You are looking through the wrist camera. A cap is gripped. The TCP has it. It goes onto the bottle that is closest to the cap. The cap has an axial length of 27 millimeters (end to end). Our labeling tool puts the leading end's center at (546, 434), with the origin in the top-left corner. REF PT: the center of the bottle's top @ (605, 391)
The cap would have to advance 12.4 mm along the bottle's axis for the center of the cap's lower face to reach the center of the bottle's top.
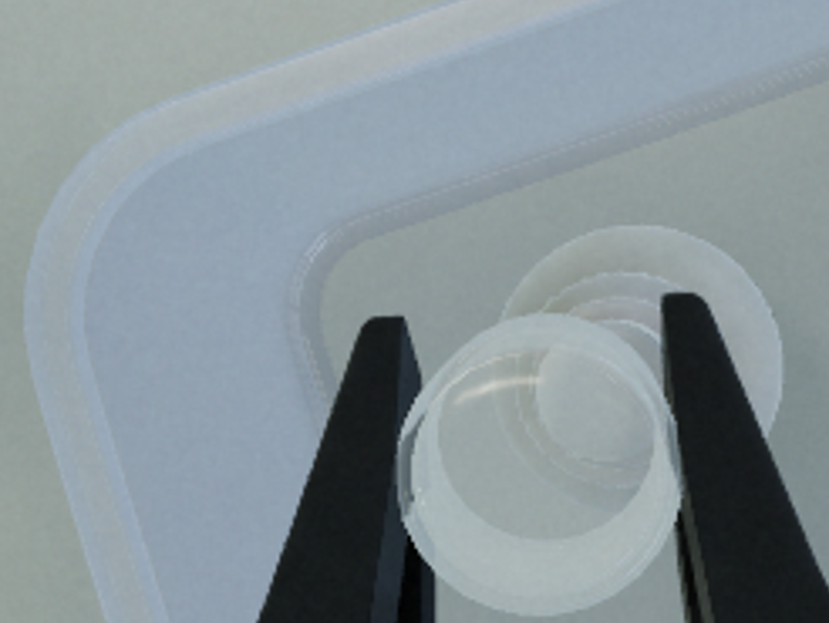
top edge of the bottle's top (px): (605, 320)
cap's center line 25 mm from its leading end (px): (539, 475)
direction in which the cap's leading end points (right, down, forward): [0.08, 0.14, 0.99]
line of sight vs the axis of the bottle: 5.4 degrees
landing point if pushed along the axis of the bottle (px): (561, 424)
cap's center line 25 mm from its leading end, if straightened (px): (508, 459)
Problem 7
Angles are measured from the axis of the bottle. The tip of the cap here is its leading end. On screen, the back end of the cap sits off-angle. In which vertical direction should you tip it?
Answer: Up
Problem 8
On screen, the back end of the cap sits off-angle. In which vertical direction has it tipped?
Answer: Down
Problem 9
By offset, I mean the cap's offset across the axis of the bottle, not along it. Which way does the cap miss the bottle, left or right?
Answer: left
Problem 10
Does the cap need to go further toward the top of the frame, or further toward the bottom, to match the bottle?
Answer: Further toward the top
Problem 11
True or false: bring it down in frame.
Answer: False
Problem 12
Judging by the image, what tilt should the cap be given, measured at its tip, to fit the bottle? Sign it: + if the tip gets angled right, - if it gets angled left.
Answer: 5.2°
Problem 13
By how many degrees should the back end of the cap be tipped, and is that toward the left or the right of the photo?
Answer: 5.2°, toward the left.
